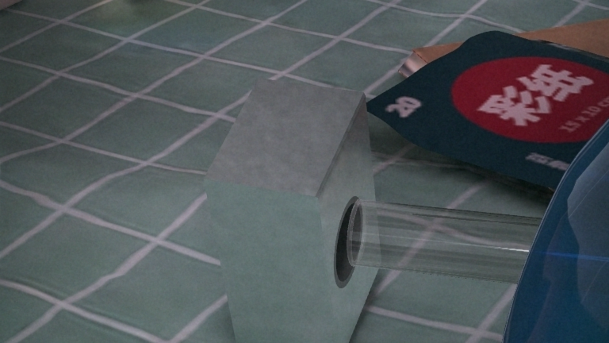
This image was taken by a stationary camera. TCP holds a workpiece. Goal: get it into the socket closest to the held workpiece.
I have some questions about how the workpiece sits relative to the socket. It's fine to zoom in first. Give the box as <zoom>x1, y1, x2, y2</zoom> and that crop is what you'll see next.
<zoom>260, 83, 520, 343</zoom>
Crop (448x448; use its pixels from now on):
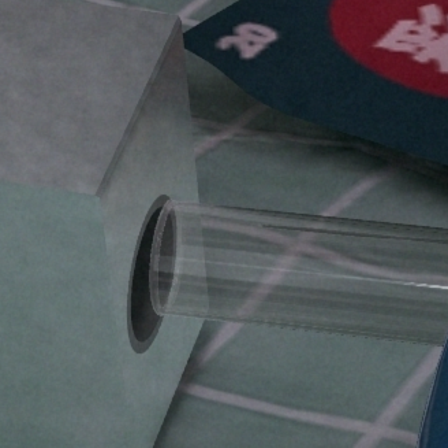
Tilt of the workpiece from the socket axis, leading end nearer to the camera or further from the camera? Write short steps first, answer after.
Leading end at (163, 257)
30 mm back along its center line: (341, 276)
If it were straight, that would be at (338, 286)
The difference has a component of 1.1 px further from the camera
At about 1.23 px/mm, that's 1.1 / 1.23 = 0.9 mm
Its back end leans asin(0.9 / 30) = 2° that way, so its leading end points nearer to the camera
=> Nearer
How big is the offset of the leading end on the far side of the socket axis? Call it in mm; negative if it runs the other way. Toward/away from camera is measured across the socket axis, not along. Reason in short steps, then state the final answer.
Leading end at (163, 257), socket at (152, 274)
Gap along the axis ≈ 1.4 mm
Pushed straight in, it lands at (155, 255)
Its miss has a component of 0.3 px further from the camera
Scale that way ≈ 1.61 px/mm
Offset = 0.3 / 1.61 = 0.2 mm
=> 0.2
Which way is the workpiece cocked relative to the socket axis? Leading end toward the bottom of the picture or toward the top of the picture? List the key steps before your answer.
Leading end at (163, 257)
30 mm back along its center line: (341, 276)
If it were straight, that would be at (338, 286)
The difference has a component of 10.3 px toward the top of the picture
At about 6.14 px/mm, that's 10.3 / 6.14 = 1.7 mm
Its back end leans asin(1.7 / 30) = 3° that way, so its leading end points toward the bottom of the picture
=> Down
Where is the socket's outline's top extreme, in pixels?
(163, 206)
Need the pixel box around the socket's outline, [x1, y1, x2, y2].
[130, 206, 173, 341]
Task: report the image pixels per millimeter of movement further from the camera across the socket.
1.6
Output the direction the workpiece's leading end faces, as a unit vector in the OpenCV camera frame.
[-0.96, -0.09, 0.27]
